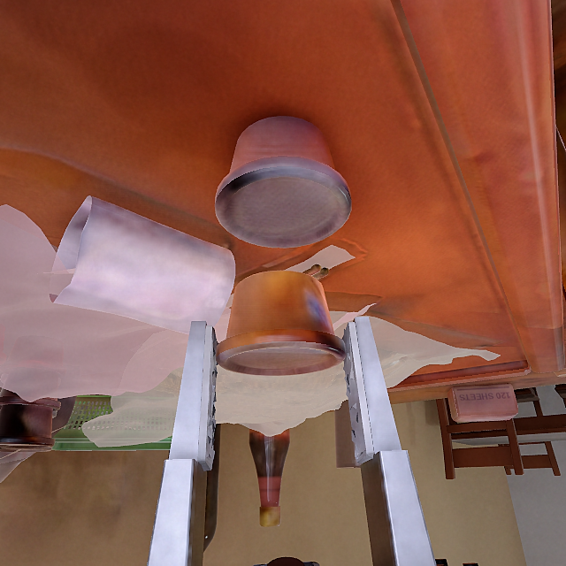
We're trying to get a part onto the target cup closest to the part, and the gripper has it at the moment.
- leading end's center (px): (278, 288)
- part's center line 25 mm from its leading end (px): (281, 360)
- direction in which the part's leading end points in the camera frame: [-0.03, -0.91, 0.42]

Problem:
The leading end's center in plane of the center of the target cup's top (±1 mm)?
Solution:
no
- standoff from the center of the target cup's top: 13 mm
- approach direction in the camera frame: [-0.02, -0.90, 0.43]
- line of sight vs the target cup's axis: 55°
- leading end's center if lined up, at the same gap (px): (284, 252)

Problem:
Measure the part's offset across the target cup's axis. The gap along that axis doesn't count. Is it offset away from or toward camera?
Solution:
Away
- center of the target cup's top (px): (283, 215)
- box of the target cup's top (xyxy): [215, 169, 352, 249]
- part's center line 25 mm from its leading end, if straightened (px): (280, 360)
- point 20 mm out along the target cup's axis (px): (284, 274)
